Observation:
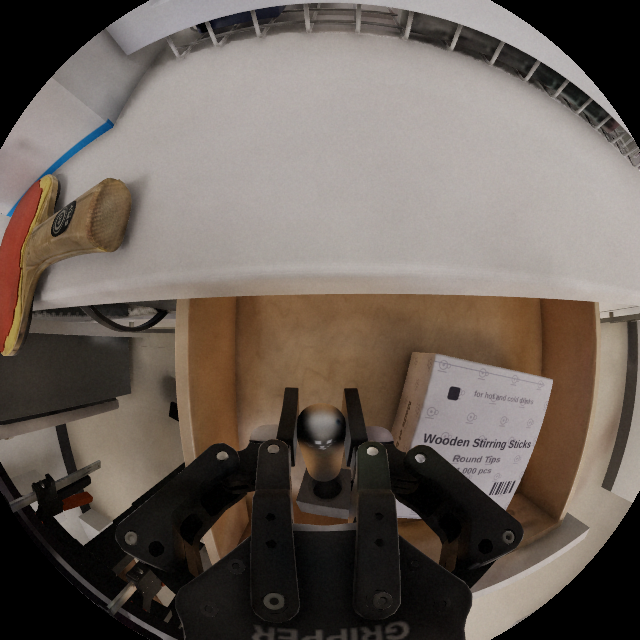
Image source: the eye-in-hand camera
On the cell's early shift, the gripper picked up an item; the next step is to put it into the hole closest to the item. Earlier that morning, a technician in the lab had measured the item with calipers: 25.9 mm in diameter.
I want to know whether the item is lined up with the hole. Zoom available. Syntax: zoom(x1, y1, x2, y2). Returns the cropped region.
zoom(230, 380, 410, 560)
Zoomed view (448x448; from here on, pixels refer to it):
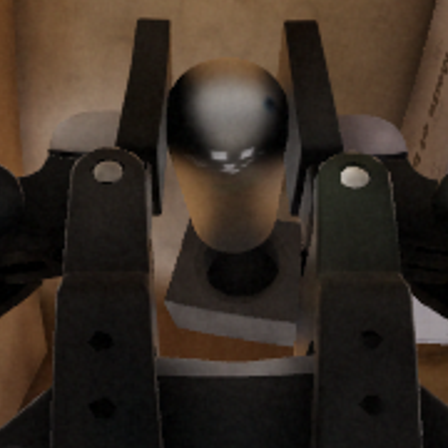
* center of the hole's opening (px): [241, 262]
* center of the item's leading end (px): [233, 215]
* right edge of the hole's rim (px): [279, 257]
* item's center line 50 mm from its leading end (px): [230, 166]
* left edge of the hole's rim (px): [202, 267]
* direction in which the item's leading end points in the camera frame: [0.03, 0.74, 0.67]
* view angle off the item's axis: 14 deg
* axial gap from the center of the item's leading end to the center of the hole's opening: 31.7 mm
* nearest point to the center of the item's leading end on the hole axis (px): [235, 226]
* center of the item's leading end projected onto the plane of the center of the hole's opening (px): [239, 252]
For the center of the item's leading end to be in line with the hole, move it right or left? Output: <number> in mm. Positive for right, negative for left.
0.2
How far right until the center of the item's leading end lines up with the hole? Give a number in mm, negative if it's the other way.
0.2
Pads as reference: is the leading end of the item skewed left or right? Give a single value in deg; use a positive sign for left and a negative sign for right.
-3
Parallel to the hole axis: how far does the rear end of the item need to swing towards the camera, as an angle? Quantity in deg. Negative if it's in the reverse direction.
-12
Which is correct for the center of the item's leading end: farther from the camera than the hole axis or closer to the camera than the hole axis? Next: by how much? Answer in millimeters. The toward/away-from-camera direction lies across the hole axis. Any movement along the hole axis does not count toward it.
farther, 4.1 mm
